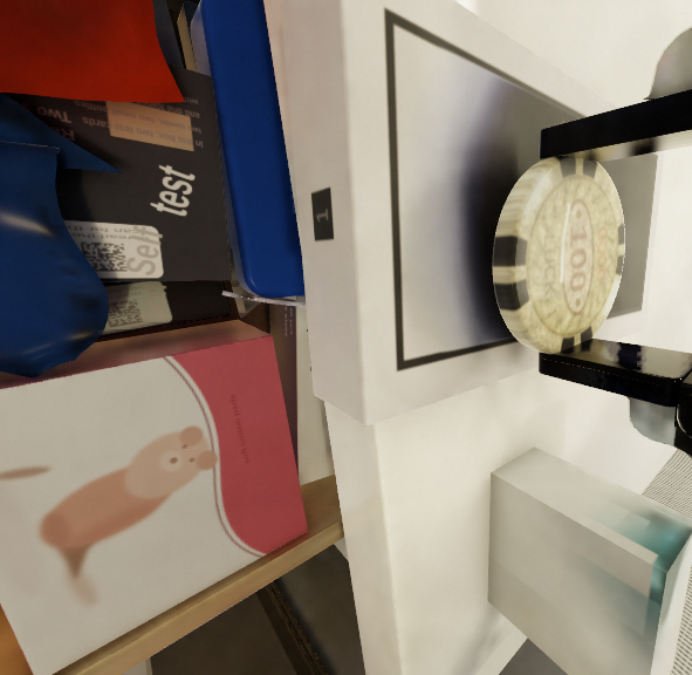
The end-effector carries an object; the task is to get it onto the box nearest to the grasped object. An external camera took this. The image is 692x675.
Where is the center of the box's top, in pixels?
(570, 230)
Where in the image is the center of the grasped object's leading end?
(558, 259)
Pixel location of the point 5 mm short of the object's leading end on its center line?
(573, 259)
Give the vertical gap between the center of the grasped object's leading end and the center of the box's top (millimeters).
11.4
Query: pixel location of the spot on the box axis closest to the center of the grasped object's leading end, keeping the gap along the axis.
(601, 228)
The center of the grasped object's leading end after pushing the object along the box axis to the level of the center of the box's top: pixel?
(526, 259)
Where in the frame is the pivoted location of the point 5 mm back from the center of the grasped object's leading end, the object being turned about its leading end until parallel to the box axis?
(573, 259)
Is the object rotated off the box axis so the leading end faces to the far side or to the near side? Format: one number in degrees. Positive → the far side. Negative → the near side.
+2
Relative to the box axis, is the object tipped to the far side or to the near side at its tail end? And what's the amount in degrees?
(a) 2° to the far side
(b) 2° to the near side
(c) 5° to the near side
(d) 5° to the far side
b
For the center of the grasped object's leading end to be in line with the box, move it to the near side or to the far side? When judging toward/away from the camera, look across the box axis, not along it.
Far side
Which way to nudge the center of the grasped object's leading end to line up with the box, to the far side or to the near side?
Far side
